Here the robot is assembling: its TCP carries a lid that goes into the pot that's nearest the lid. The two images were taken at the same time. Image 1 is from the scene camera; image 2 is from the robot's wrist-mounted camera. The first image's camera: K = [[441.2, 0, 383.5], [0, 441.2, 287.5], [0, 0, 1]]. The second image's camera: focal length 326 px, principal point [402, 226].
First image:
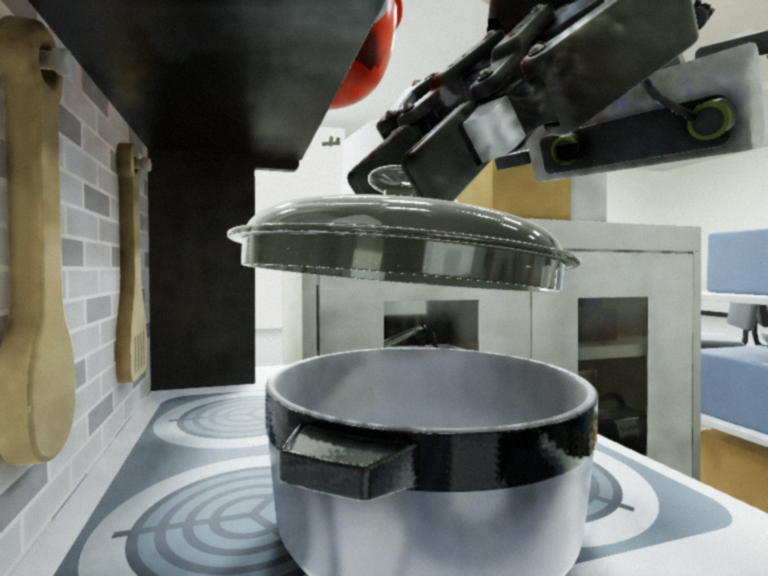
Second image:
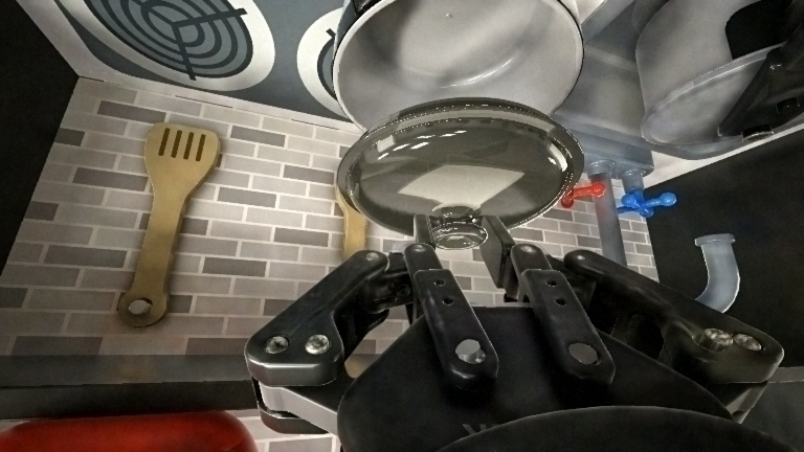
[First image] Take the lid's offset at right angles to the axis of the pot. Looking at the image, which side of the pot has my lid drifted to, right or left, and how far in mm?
Left, 10.5 mm
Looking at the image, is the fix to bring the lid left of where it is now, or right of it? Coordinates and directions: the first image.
The fix is to bring it right.
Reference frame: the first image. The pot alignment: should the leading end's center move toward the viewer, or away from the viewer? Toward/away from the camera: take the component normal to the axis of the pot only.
away
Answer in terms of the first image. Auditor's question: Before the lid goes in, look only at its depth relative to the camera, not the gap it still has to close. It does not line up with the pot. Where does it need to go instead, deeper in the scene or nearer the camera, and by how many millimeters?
Deeper in the scene, 12.1 mm
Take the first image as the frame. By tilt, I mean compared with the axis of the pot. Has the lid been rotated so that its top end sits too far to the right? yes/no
yes
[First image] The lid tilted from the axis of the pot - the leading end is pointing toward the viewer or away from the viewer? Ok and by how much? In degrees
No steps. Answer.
3 degrees toward
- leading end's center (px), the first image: [399, 279]
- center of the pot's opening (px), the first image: [425, 374]
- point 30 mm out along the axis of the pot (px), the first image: [426, 300]
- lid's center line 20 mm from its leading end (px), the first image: [404, 226]
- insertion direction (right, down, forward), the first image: [0.00, 1.00, 0.04]
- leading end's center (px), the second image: [453, 174]
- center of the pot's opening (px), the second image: [451, 95]
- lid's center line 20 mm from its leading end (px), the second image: [455, 207]
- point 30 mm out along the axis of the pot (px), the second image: [452, 144]
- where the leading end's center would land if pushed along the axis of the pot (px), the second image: [451, 113]
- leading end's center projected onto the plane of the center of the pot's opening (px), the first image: [398, 381]
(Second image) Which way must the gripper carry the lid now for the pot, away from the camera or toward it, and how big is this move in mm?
Toward the camera, 16.0 mm.
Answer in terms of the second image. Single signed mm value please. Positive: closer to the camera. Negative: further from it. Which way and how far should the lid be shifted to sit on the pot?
16.0
